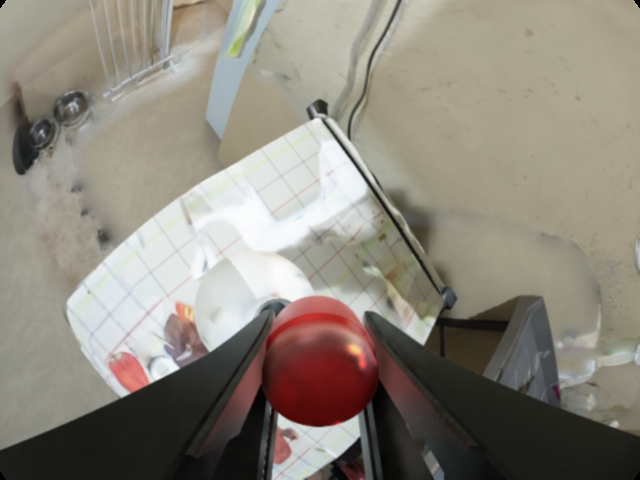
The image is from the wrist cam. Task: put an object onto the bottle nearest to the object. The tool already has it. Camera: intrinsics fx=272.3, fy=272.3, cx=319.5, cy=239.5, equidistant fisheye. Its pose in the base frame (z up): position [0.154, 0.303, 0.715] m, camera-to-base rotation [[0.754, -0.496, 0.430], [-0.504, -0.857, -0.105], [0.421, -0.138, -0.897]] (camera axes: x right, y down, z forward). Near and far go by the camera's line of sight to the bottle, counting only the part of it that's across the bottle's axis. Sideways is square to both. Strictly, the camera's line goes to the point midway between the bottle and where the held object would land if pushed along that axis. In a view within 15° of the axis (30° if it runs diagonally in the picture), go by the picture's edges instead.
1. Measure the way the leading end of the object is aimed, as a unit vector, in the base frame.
[0.40, -0.09, -0.91]

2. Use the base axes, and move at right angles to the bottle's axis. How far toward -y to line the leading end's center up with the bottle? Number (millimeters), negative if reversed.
-1.4

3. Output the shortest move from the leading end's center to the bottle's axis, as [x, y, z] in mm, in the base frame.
[-2.7, 1.4, 0.0]

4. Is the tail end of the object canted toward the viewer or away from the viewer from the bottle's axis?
toward

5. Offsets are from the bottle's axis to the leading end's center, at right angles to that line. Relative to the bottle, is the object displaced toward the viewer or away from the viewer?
Away from the viewer

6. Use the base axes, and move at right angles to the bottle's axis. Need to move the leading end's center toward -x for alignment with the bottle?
yes

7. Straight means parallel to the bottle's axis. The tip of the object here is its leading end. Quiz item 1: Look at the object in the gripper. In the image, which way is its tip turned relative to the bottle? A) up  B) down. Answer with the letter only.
A

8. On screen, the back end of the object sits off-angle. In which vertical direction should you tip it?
Up
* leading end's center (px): (316, 338)
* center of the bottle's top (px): (278, 324)
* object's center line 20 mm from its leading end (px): (319, 366)
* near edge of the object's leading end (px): (278, 314)
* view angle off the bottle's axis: 19 degrees
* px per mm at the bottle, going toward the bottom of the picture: 2.4
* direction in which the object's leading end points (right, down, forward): [-0.04, 0.01, 1.00]
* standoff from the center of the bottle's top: 31.2 mm
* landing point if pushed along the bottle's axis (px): (285, 323)
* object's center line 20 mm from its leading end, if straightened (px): (350, 352)
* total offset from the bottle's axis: 3.1 mm
